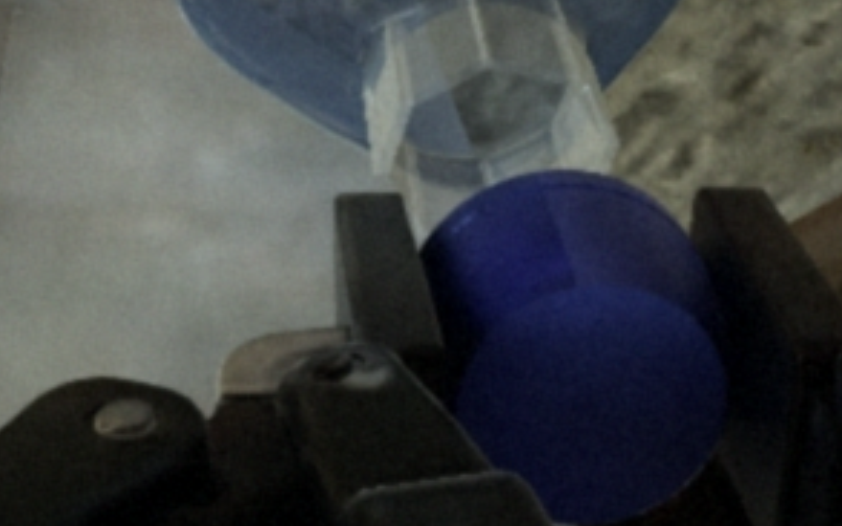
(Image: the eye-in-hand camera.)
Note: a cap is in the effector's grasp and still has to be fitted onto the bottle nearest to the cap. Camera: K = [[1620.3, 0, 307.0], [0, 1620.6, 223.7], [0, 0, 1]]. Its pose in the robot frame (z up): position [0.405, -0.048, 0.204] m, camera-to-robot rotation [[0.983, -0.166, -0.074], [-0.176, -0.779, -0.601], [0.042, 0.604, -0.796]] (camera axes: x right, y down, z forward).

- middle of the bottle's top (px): [497, 161]
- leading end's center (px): [551, 308]
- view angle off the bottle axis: 36.1°
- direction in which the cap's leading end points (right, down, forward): [-0.03, -0.38, 0.92]
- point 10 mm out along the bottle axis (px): [510, 217]
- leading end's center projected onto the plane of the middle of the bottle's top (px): [532, 233]
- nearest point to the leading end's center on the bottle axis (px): [514, 234]
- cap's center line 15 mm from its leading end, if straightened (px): [576, 408]
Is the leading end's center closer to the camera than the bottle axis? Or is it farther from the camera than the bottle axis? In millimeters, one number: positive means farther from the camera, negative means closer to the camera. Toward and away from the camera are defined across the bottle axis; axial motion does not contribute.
11
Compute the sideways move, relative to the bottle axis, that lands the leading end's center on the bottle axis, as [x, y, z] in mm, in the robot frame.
[-2.8, 10.5, 0.0]
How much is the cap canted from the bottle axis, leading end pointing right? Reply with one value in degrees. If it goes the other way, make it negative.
-3.3
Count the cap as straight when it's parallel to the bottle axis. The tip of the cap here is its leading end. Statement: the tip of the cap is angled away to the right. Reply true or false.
false
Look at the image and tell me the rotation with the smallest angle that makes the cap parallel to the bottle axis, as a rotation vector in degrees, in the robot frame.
[15, -2, 0]
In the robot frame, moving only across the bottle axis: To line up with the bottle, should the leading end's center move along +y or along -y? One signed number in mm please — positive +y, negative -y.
11
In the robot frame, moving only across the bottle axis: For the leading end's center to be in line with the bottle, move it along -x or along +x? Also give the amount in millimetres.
3 mm -x
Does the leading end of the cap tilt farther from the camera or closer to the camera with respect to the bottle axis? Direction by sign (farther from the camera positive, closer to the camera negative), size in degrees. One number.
14.3
